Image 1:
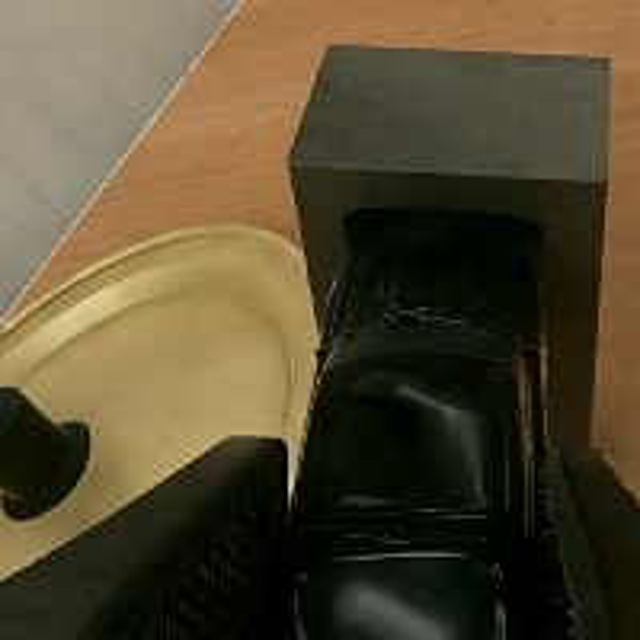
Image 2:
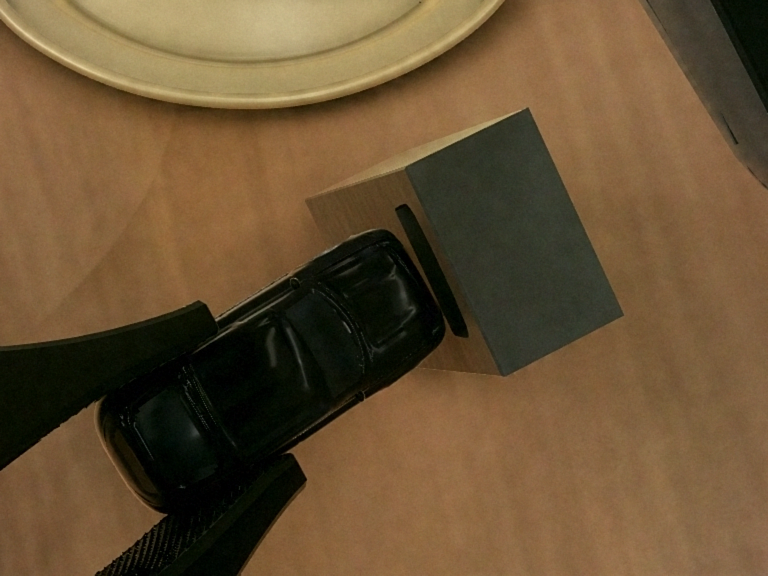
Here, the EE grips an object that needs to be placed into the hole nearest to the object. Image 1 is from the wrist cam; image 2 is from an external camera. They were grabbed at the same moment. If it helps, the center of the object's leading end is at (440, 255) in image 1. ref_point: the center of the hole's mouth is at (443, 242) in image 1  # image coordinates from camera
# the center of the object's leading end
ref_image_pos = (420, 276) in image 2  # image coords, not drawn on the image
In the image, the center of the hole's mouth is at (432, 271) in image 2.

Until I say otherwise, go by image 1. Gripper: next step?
Tilt the object's tail end 4 deg left and 5 deg away from the camera, pivoting on its leading end. Then slide it straight in.
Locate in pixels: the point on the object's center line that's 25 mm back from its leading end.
(429, 399)
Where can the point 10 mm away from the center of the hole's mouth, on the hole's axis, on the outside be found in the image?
(434, 297)
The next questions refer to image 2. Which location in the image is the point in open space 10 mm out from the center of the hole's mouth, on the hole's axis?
(387, 293)
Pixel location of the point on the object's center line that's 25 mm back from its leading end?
(313, 344)
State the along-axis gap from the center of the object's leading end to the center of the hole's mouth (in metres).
0.0028
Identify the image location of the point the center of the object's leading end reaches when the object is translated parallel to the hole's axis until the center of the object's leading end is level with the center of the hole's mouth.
(433, 270)
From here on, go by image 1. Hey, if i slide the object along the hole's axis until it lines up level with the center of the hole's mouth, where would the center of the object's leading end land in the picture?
(442, 240)
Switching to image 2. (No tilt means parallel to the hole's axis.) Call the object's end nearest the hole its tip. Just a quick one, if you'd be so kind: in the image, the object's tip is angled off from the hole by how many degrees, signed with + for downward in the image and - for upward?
-5°
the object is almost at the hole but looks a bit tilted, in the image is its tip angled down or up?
its tip is angled up.
